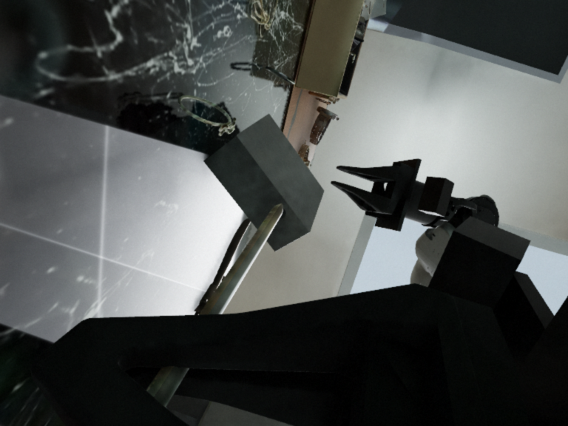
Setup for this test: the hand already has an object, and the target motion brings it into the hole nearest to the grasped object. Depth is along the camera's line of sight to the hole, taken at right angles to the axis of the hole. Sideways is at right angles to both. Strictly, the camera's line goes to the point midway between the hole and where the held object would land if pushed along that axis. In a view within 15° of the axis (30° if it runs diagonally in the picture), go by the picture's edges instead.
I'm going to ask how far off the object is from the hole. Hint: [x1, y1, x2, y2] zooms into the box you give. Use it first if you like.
[230, 150, 330, 250]
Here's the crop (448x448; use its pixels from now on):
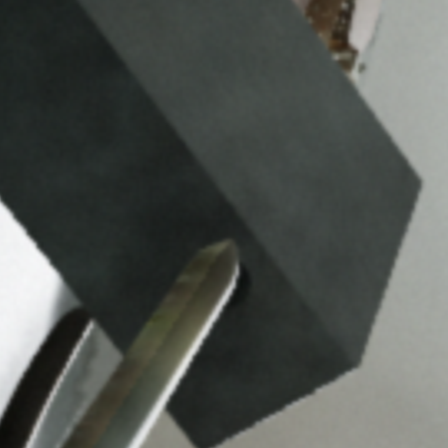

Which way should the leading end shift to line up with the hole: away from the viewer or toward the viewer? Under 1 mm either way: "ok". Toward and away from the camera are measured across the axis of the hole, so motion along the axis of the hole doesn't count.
away

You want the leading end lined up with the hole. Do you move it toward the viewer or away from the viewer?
away

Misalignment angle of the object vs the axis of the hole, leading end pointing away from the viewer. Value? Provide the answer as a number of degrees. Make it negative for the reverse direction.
+3

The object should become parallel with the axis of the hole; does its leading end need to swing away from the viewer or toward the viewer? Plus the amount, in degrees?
toward, 3 degrees
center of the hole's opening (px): (221, 281)
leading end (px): (230, 243)
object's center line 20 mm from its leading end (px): (183, 321)
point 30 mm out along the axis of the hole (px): (144, 418)
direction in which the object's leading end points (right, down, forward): [0.21, -0.37, 0.90]
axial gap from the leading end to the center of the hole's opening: 4.9 mm
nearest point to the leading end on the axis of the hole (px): (210, 300)
